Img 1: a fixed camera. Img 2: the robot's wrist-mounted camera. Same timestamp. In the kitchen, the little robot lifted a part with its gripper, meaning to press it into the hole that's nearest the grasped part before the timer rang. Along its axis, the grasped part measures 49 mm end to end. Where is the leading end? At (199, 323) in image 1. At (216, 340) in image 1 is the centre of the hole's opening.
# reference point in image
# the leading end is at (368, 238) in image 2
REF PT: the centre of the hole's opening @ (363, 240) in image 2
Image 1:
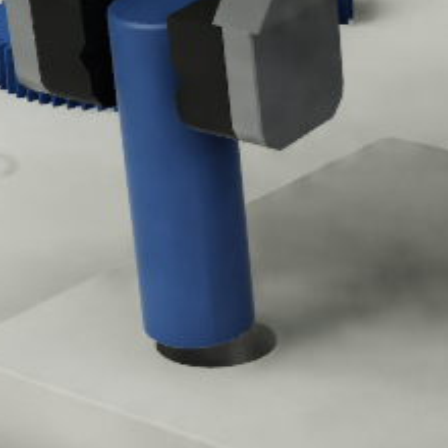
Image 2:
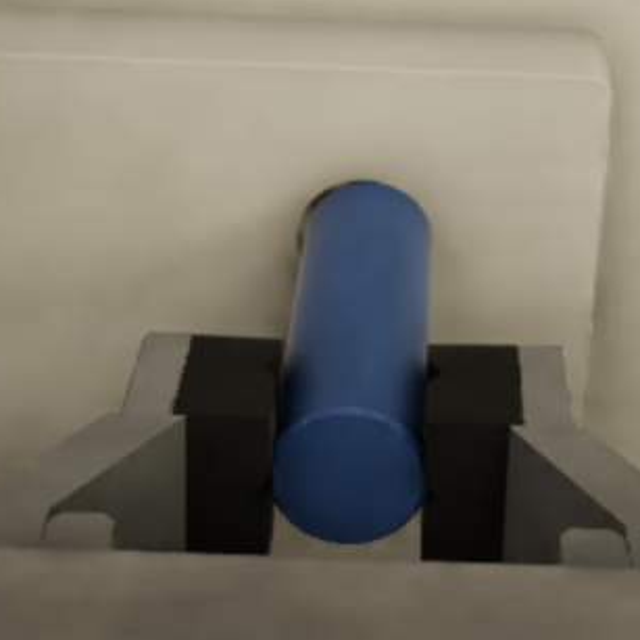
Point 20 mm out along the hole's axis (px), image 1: (210, 211)
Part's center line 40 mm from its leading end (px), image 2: (352, 425)
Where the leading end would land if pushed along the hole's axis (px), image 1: (200, 345)
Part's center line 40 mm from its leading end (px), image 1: (171, 64)
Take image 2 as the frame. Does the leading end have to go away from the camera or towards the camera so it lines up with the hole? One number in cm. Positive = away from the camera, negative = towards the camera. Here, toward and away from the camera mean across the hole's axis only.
+0.3
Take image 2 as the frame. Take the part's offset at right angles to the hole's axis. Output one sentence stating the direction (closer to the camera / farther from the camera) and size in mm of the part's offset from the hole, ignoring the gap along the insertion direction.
The part is 3 mm closer to the camera.
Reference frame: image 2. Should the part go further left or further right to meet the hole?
left
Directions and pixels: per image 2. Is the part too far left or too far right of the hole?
right
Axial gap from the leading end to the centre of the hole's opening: 0.4 cm
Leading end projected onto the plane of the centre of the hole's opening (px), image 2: (369, 222)
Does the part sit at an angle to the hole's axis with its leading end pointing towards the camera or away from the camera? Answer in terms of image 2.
Away
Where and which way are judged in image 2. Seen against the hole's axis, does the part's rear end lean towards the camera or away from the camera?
Towards
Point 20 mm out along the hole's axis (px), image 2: (356, 335)
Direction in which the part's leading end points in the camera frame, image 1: [0.11, 0.88, 0.46]
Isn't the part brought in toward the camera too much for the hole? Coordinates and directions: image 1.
Yes
